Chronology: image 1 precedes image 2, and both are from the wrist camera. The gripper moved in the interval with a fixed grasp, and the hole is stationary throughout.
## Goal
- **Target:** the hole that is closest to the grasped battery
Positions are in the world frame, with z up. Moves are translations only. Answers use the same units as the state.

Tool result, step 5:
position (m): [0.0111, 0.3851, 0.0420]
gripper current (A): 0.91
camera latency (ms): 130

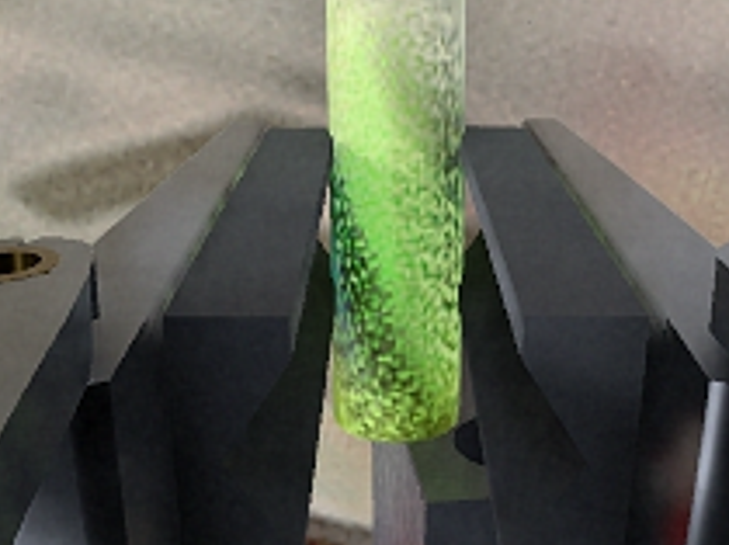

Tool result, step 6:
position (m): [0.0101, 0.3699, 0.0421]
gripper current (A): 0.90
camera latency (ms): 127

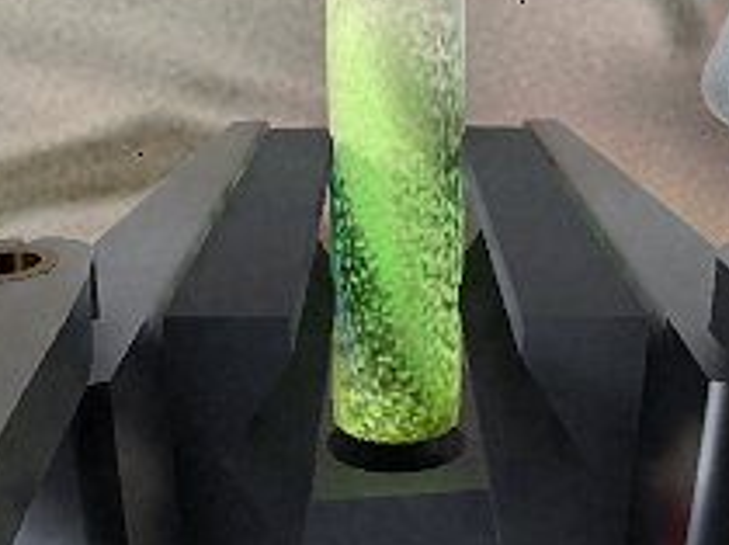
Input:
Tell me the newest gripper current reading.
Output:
0.90 A

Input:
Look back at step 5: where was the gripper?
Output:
[0.0111, 0.3851, 0.0420]

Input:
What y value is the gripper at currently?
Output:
0.3699
